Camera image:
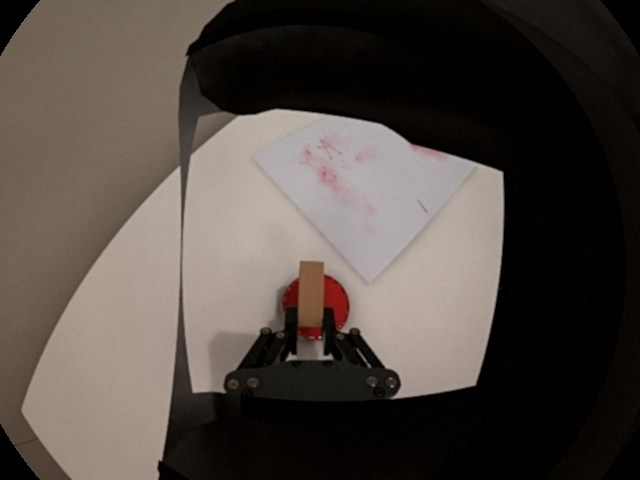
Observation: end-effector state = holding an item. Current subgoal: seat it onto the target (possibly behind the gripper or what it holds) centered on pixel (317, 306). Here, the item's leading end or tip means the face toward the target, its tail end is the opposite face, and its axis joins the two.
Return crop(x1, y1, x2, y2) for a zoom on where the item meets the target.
crop(240, 200, 410, 370)
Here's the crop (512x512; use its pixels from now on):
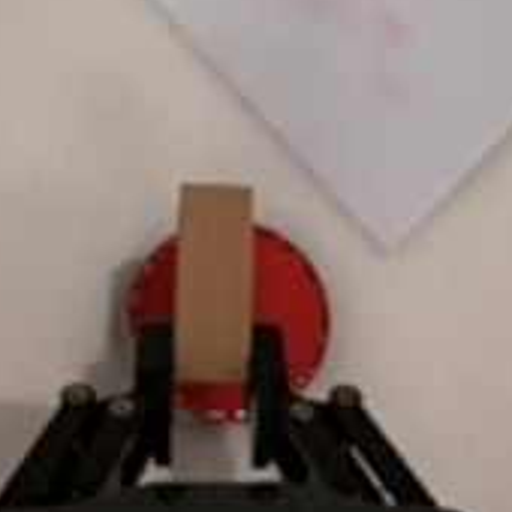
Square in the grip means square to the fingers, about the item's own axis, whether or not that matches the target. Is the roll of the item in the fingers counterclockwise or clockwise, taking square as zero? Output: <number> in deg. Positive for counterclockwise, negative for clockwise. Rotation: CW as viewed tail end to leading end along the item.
-0.9
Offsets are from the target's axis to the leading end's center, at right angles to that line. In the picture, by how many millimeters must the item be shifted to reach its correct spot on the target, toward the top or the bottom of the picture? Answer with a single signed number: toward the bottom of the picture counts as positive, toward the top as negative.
+2.9 mm
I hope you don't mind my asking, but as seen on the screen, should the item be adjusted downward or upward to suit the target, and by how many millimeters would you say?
Downward, 2.9 mm
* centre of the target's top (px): (232, 319)
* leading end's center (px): (208, 292)
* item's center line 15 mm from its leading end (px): (211, 287)
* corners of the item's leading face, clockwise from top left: (179, 206), (242, 209), (238, 379), (172, 377)
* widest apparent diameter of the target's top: 205 px
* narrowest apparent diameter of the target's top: 198 px
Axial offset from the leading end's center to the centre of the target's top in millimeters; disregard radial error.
Hard to tell when looking along the axis: probably 20 to 45 mm. A look from the side would help.
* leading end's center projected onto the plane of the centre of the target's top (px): (191, 309)
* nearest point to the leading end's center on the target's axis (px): (255, 304)
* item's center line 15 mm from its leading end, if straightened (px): (216, 283)
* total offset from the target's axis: 12.8 mm
